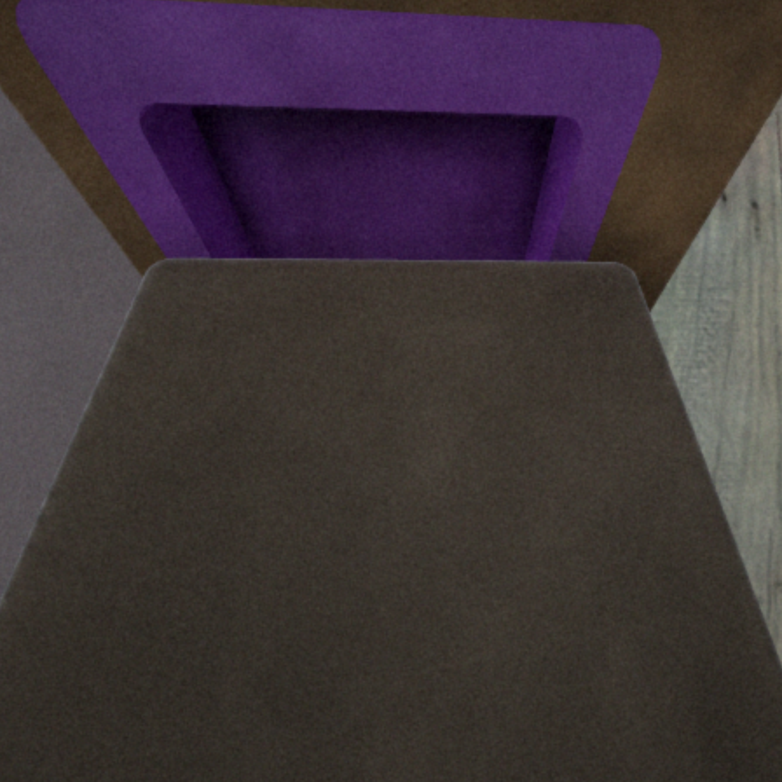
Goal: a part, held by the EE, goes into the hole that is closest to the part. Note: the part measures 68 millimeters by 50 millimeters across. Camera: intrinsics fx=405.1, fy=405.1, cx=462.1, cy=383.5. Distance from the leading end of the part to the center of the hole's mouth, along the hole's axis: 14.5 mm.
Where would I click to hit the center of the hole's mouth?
(394, 323)

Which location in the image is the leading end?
(414, 401)

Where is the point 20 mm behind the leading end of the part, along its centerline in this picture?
(415, 521)

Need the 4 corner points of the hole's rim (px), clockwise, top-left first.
(126, 101), (589, 116), (505, 415), (300, 421)

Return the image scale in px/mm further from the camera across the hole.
3.8

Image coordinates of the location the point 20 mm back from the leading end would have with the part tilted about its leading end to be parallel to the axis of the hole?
(414, 517)

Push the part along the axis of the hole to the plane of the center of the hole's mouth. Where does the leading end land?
(414, 338)

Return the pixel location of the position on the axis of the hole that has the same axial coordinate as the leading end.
(392, 387)

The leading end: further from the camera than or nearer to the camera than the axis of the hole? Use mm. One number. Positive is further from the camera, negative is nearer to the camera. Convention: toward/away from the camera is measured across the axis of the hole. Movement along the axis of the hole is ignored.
+4

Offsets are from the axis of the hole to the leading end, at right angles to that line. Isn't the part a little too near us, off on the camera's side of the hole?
No

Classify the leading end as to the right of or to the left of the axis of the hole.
right

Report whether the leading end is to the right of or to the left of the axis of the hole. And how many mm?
right, 4 mm

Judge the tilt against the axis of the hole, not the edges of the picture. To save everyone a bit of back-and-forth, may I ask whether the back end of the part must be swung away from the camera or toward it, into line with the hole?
Toward

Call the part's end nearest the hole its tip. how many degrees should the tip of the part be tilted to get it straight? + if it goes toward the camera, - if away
-5°

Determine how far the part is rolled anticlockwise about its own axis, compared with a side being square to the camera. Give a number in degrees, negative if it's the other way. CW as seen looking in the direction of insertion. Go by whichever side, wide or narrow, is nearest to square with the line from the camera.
+2
